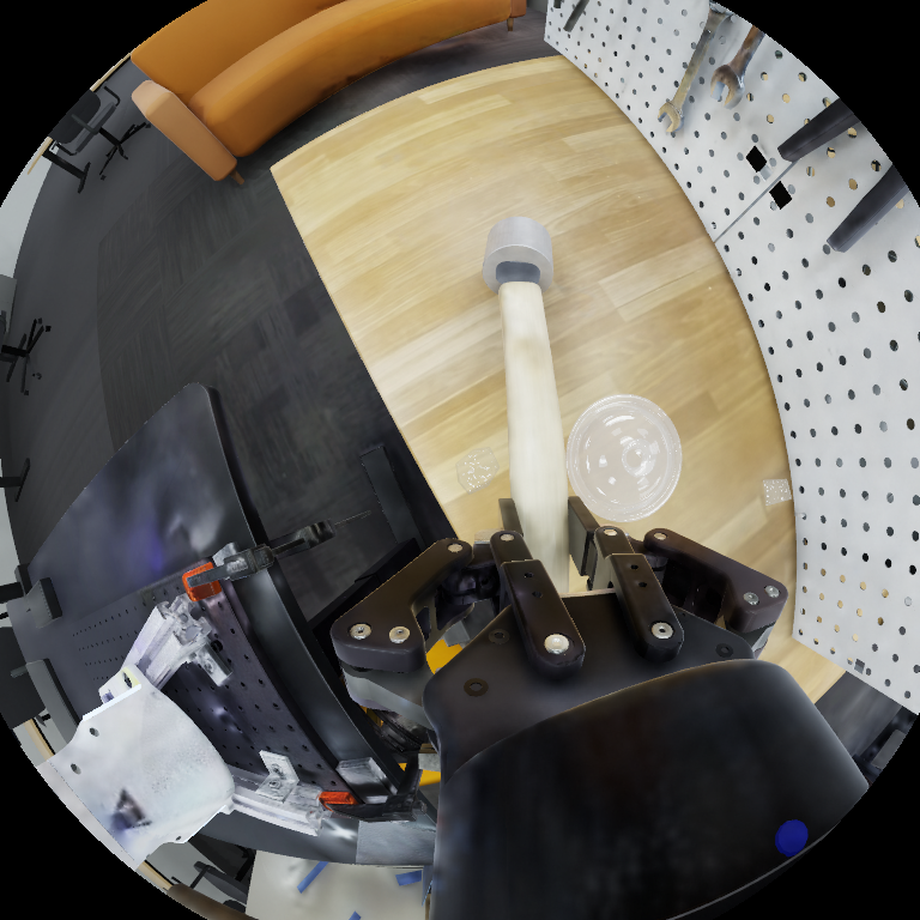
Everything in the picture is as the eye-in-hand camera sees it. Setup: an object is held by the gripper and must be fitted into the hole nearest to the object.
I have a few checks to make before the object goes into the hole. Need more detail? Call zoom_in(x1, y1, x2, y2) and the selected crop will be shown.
zoom_in(420, 220, 650, 450)
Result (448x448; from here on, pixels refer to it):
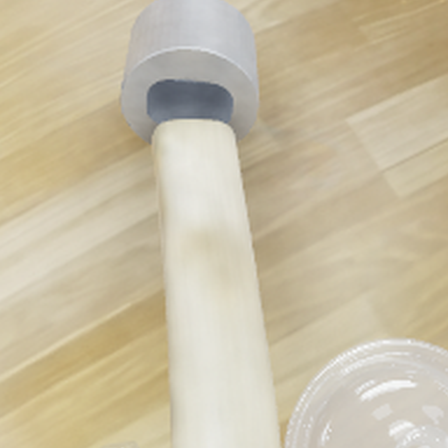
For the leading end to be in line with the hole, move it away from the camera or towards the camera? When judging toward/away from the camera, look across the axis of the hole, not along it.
Towards
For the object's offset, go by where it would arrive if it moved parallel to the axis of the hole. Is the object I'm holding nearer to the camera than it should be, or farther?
It's farther than it should be.
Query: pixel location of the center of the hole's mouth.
(189, 105)
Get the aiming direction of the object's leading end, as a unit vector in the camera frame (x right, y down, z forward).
[0.00, -0.94, 0.33]
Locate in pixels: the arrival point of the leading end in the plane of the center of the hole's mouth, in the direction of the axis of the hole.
(192, 133)
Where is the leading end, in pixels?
(192, 137)
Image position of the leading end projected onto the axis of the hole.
(189, 109)
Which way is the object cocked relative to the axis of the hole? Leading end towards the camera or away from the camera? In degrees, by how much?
Towards, 5.4 deg
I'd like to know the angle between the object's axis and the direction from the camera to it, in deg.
44.5 deg
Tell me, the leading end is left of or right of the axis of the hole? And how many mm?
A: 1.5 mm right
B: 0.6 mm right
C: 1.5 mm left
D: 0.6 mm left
A
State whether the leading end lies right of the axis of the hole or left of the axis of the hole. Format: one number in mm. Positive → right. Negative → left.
1.5
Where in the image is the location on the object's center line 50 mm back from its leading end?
(207, 255)
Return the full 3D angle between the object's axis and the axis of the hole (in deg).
9.0 deg
